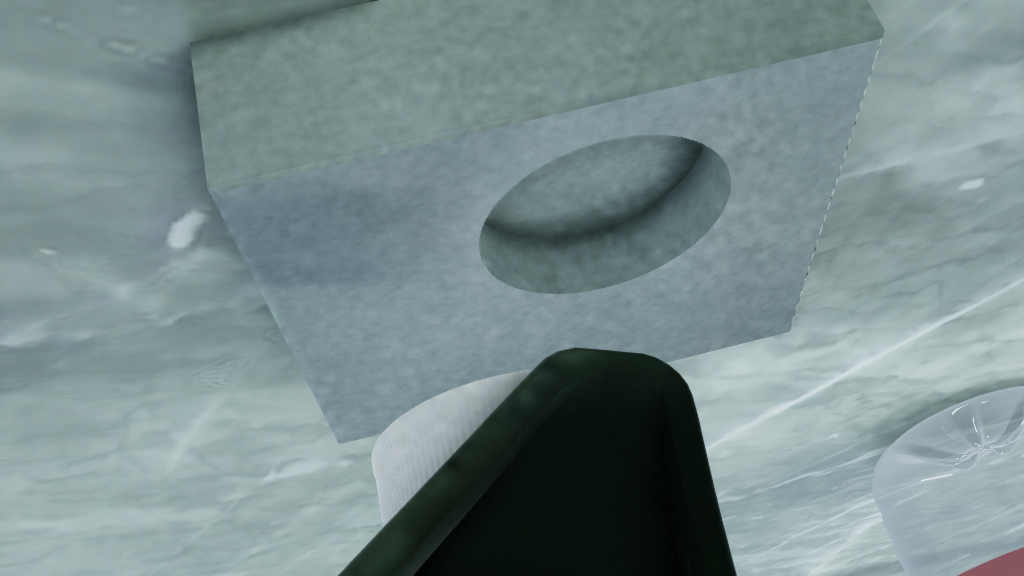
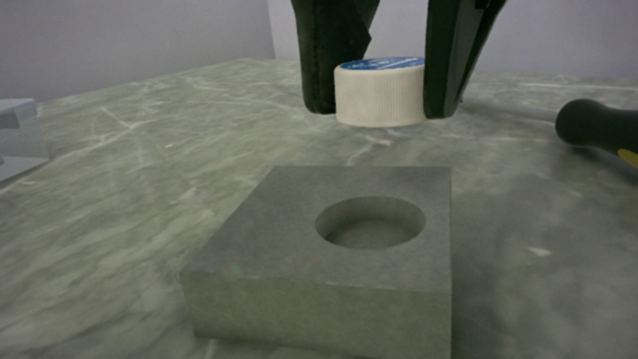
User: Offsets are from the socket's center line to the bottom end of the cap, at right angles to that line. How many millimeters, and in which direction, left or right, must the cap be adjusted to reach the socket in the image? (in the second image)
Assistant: 7 mm, left
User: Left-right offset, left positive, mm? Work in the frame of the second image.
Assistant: -7 mm
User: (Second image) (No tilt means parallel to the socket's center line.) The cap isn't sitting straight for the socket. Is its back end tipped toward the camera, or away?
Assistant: Away
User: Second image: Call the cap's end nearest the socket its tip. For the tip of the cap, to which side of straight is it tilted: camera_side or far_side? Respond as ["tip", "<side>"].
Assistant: ["tip", "camera_side"]
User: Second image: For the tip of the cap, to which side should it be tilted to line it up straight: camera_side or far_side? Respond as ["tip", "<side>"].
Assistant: ["tip", "far_side"]
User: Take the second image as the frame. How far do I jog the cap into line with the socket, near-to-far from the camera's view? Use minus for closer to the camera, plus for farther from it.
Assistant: -17 mm
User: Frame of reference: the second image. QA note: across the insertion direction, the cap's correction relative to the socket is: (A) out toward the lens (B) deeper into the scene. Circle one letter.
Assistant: A
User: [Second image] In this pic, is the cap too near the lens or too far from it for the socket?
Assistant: Too far
